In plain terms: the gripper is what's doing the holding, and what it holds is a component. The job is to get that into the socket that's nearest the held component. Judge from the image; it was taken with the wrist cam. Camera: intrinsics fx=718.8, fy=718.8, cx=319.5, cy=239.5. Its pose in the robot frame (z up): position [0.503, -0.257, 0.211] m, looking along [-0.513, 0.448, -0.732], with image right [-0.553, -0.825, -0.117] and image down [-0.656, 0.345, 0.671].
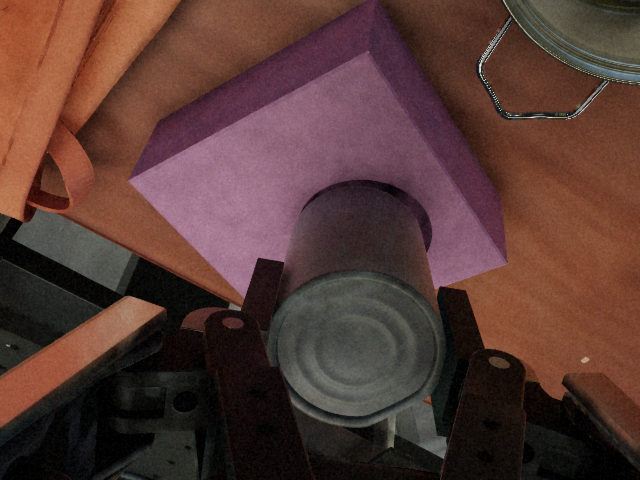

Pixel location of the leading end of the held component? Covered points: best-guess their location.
(356, 249)
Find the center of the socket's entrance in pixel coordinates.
(364, 233)
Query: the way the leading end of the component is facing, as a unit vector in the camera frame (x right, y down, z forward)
[0.05, -0.38, 0.92]
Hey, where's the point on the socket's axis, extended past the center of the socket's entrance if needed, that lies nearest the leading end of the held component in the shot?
(362, 249)
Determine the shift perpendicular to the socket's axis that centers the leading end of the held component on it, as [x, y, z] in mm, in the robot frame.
[-1.2, -1.7, 0.0]
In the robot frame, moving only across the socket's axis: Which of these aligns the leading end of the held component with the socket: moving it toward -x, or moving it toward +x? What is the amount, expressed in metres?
0.0012 m -x
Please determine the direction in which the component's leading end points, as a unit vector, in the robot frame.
[-0.25, 0.24, -0.94]
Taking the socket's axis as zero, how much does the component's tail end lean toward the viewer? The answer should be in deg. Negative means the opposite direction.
20.5
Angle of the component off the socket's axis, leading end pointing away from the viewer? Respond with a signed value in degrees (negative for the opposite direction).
20.5
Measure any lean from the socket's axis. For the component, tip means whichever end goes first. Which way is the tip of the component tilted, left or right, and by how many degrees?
Left, 2.5 degrees
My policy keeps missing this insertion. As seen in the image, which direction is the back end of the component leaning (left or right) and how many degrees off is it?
Right, 2.5 degrees
